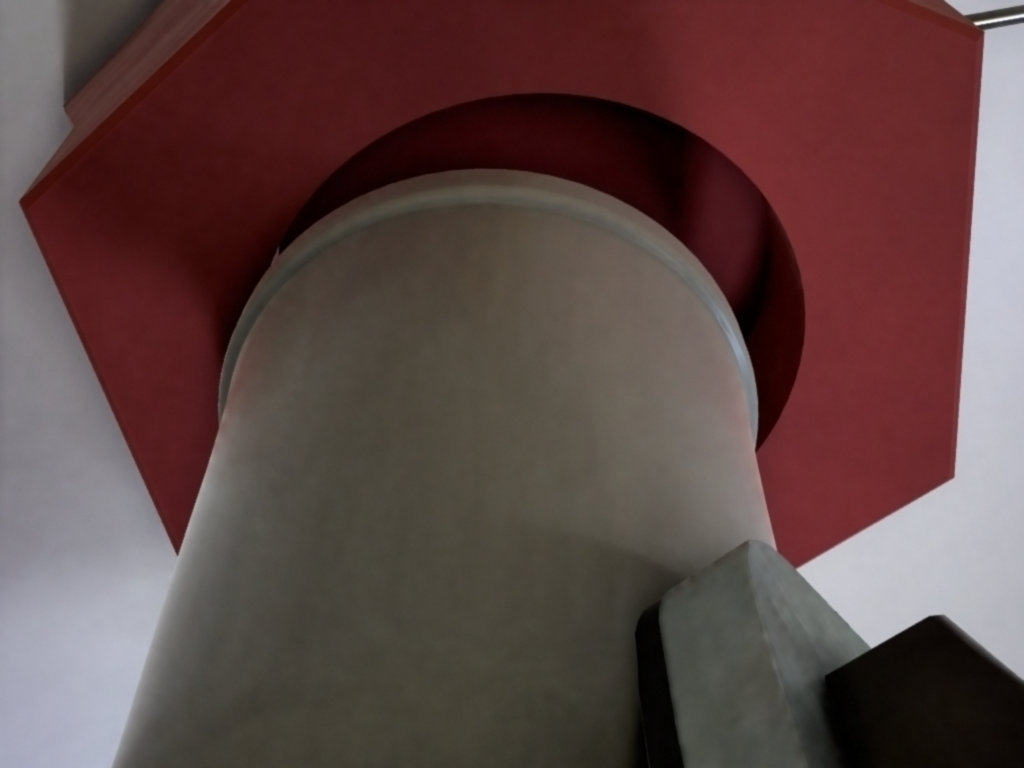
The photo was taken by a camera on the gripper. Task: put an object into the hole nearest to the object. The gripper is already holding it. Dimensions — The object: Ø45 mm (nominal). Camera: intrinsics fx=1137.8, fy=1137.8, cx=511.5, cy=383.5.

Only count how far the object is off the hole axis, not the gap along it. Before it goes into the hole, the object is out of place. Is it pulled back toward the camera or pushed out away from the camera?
Pushed out
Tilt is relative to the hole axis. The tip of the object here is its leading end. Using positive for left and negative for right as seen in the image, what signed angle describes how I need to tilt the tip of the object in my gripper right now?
2.6°
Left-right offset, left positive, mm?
4.3 mm
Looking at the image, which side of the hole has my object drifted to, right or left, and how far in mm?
Left, 4.3 mm
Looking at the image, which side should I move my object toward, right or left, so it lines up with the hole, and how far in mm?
Right, 4.3 mm
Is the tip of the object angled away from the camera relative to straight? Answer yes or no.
yes
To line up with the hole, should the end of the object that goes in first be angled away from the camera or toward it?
toward
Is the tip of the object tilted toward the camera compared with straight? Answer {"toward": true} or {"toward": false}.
{"toward": false}
